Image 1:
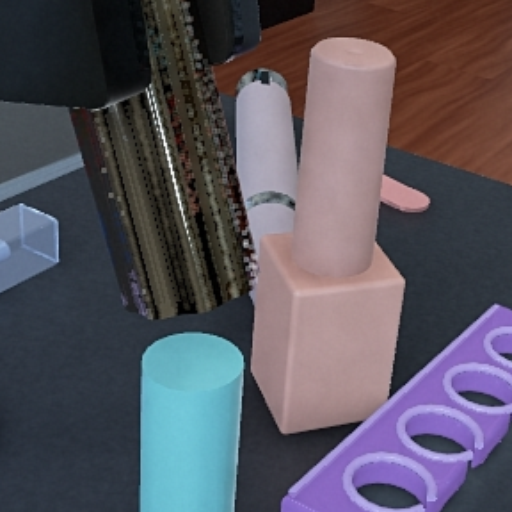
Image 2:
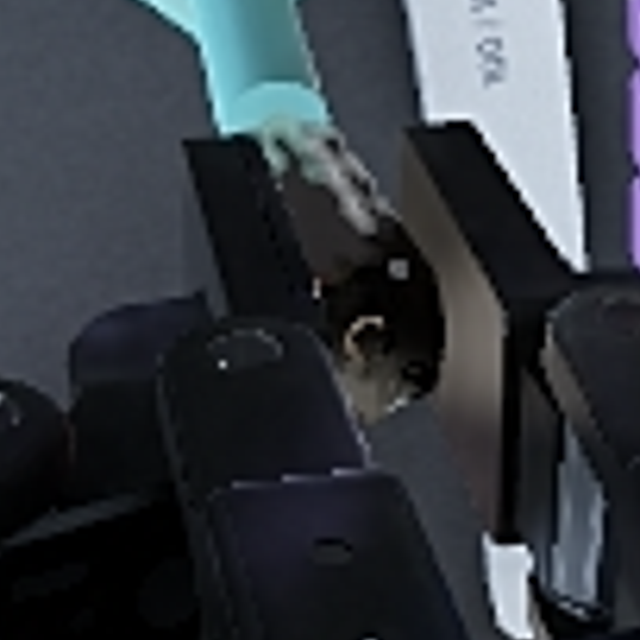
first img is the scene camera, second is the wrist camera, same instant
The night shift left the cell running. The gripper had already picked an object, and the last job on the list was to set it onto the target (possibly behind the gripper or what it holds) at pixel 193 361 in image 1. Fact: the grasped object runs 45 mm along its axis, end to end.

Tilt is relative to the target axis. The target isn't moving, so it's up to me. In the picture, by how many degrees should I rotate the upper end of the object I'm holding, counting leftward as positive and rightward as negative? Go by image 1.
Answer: -15°
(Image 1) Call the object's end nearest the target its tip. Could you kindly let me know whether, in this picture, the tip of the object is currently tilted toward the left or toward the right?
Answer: The tip is tilted toward the right.
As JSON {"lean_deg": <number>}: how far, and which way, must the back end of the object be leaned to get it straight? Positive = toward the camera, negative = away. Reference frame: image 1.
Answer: {"lean_deg": 12}
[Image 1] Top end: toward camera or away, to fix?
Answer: toward
